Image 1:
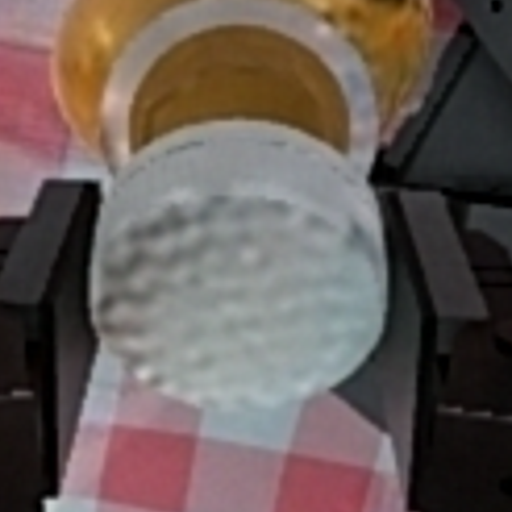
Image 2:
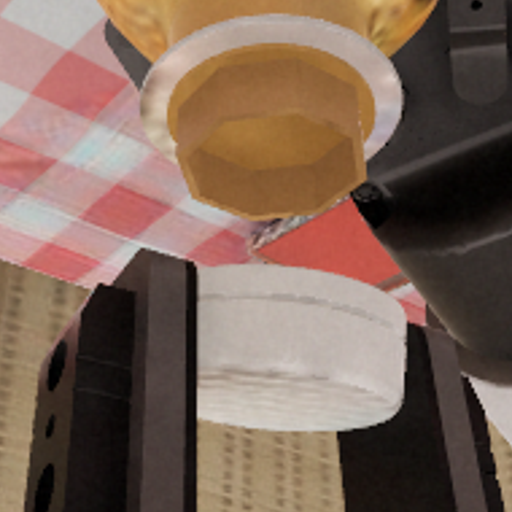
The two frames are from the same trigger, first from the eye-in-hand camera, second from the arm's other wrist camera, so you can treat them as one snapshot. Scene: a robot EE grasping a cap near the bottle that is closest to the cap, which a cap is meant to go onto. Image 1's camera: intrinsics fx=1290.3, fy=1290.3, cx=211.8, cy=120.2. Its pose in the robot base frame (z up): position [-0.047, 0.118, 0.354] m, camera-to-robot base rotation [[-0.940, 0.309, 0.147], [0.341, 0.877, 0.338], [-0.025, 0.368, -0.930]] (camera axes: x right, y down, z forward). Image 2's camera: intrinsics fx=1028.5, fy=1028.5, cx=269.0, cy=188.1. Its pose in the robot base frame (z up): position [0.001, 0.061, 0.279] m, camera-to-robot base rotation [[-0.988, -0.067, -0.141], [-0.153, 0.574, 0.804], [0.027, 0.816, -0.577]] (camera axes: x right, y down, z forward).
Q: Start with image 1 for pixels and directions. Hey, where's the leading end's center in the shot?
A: (239, 237)
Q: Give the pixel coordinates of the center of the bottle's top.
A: (238, 158)
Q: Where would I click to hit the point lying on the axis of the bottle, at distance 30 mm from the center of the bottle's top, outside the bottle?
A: (237, 256)
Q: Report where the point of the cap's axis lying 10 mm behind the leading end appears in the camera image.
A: (237, 290)
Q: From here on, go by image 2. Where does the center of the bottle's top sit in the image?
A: (273, 168)
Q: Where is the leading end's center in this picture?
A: (278, 310)
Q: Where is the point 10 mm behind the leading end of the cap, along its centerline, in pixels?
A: (273, 379)
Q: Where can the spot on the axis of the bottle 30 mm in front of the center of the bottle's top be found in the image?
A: (279, 343)
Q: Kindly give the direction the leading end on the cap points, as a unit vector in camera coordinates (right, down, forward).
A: [0.08, -0.90, 0.43]
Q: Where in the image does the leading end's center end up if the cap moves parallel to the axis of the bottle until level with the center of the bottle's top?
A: (273, 170)
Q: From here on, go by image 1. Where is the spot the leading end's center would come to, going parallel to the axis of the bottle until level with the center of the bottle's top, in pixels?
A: (240, 160)
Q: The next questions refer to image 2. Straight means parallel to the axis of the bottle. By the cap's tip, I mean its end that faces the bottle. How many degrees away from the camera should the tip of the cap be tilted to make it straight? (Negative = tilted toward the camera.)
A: 10°
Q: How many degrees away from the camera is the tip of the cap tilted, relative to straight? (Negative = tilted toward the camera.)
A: -10°
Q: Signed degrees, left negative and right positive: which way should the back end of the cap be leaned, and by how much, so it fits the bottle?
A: +6°
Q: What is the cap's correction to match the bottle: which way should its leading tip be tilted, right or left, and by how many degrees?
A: Left, 6 degrees
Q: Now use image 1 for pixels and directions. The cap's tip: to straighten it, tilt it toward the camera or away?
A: Away, by 12°.
